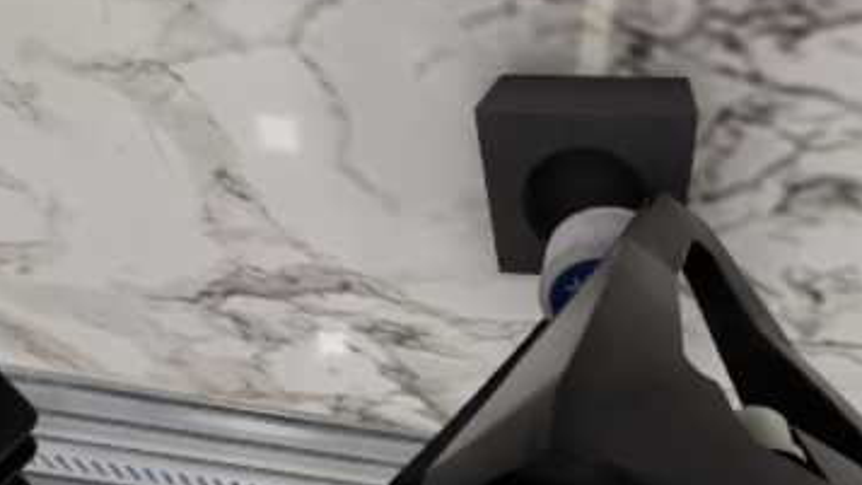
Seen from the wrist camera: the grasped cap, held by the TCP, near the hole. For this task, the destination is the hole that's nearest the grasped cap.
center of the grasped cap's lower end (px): x=609, y=260
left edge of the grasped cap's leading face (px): x=546, y=253
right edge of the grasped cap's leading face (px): x=672, y=268
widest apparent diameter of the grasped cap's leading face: 127 px
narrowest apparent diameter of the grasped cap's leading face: 101 px
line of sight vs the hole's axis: 31°
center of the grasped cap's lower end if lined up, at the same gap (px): x=579, y=230
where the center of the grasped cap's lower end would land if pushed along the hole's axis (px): x=611, y=234

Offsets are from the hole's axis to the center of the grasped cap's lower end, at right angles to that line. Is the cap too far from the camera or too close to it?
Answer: Too far from the camera, by 8 mm.

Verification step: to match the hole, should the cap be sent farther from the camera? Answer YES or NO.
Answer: NO

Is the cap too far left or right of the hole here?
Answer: right

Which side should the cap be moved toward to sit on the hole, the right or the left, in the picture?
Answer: left

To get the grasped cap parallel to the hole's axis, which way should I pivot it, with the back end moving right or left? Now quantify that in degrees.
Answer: 1° right
